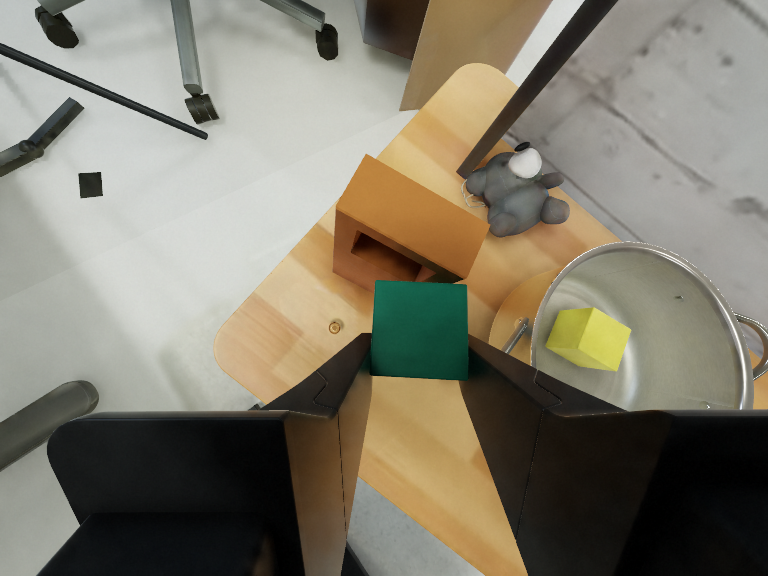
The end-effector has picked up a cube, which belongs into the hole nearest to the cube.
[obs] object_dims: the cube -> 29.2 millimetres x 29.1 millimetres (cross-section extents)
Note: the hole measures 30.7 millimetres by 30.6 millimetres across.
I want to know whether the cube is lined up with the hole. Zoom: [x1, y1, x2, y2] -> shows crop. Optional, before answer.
[280, 180, 580, 480]
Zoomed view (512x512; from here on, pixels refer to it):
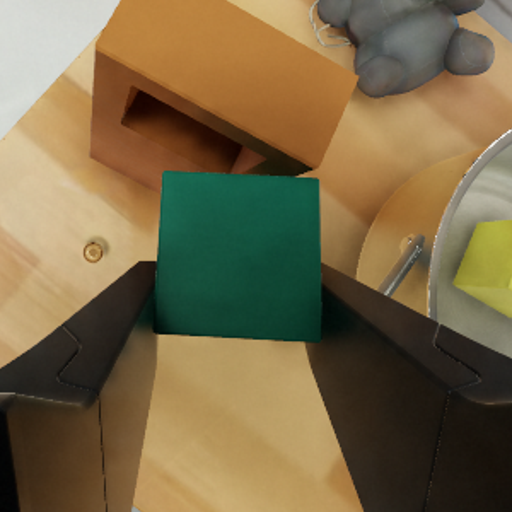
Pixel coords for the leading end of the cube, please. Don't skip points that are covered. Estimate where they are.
[233, 190]
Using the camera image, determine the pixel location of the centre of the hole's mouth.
[185, 139]
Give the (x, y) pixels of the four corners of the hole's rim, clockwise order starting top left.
[131, 84], [268, 159], [226, 180], [120, 123]
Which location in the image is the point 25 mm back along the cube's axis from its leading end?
[230, 312]
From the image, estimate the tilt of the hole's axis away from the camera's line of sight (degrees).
74 degrees
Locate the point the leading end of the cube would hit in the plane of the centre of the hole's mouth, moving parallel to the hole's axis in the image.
[247, 162]
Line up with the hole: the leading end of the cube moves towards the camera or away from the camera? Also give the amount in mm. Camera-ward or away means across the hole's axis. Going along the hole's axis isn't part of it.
Away, 5.1 mm
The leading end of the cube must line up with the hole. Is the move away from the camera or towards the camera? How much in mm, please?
Away, 5.1 mm
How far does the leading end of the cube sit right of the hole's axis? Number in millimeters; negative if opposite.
14.3
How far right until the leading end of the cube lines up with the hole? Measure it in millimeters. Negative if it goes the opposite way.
-14.3
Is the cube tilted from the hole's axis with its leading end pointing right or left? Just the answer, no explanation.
Left
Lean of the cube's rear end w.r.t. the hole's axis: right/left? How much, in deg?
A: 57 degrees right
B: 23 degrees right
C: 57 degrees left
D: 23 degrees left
B
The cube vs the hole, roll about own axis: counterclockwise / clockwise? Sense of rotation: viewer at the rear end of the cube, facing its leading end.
Counterclockwise
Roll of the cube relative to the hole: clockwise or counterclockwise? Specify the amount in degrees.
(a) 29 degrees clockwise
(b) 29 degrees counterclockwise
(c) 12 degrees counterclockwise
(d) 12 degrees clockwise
c
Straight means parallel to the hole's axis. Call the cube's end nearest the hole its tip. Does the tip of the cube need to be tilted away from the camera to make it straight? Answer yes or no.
no
